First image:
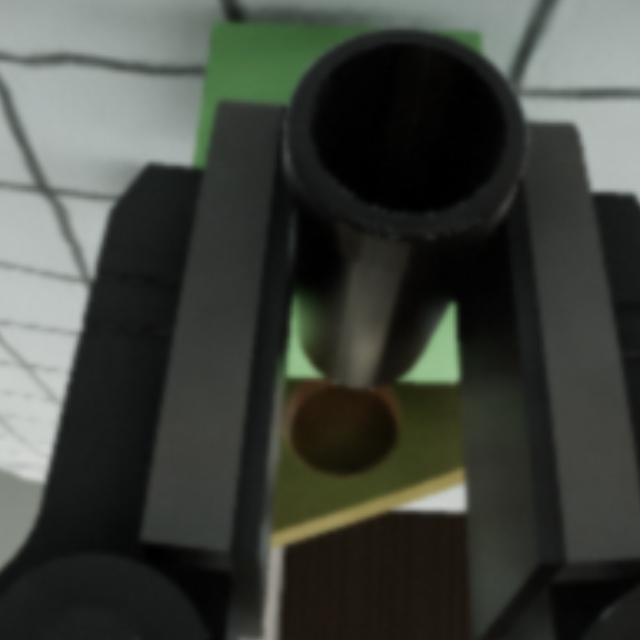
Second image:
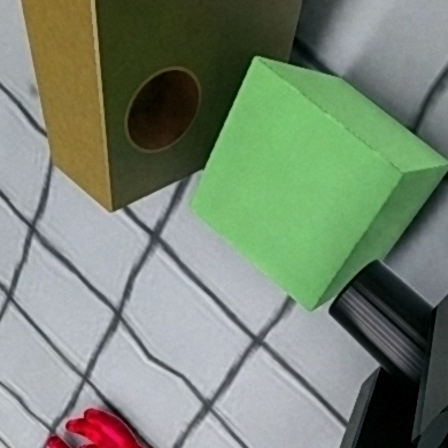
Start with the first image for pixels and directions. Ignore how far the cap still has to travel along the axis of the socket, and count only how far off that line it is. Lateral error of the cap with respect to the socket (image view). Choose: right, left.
Right

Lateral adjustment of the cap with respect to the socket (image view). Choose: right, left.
Left

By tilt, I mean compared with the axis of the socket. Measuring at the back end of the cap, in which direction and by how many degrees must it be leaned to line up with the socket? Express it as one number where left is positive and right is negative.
+4°

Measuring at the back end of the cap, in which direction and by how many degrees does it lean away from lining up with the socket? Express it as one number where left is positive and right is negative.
-4°

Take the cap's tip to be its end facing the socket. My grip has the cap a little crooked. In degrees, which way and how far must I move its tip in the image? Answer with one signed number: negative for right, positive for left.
-4°
